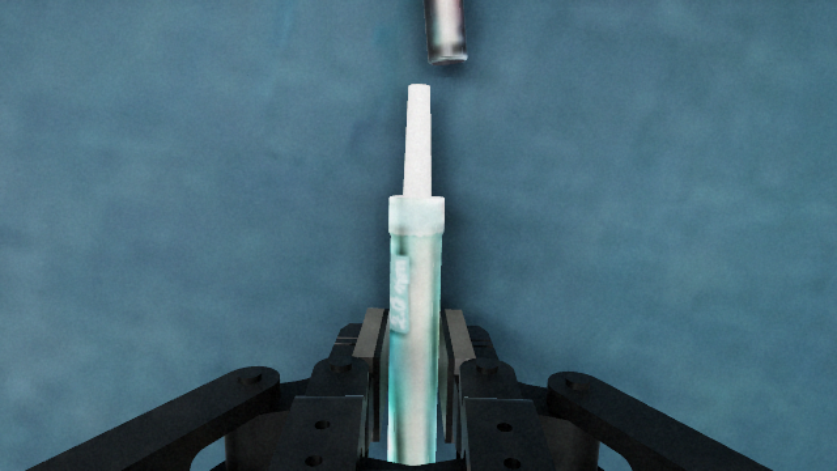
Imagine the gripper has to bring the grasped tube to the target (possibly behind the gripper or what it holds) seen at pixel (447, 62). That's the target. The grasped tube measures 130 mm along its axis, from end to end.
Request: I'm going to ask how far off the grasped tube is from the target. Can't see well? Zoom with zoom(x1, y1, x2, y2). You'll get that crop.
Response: zoom(330, 30, 480, 180)
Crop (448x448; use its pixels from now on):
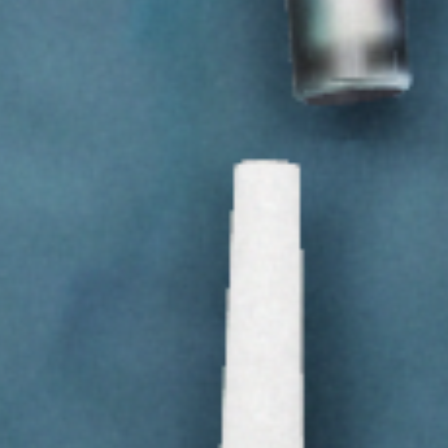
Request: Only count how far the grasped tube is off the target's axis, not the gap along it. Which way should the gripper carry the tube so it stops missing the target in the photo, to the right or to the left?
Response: It should carry it to the right.
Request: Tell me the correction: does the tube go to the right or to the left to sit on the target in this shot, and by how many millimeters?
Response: To the right, 8 millimeters
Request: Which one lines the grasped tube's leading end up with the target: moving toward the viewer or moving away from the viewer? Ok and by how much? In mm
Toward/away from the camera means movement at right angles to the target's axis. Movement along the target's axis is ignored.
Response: Hard to tell from this view: somewhere between 0 mm and 12 mm away. A closer look or another angle would help.
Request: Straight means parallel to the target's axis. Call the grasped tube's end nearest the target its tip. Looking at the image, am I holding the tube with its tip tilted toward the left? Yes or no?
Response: No
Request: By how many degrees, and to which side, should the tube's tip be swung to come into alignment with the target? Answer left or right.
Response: 6 degrees, left
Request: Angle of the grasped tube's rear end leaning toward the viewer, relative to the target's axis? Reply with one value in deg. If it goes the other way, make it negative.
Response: 4
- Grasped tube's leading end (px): (267, 166)
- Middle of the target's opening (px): (352, 96)
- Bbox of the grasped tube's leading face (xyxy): [234, 161, 300, 171]
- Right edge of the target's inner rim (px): (402, 91)
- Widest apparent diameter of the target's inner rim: 99 px
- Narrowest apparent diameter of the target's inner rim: 13 px
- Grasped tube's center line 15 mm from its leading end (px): (264, 330)
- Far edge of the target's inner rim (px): (351, 102)
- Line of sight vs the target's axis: 83°
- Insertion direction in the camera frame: [-0.09, -0.98, -0.20]
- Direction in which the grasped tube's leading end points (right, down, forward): [0.02, -0.99, -0.14]
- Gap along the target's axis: 6 mm
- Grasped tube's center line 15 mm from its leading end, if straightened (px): (281, 329)
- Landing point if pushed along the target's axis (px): (262, 101)
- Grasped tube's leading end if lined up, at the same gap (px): (357, 160)
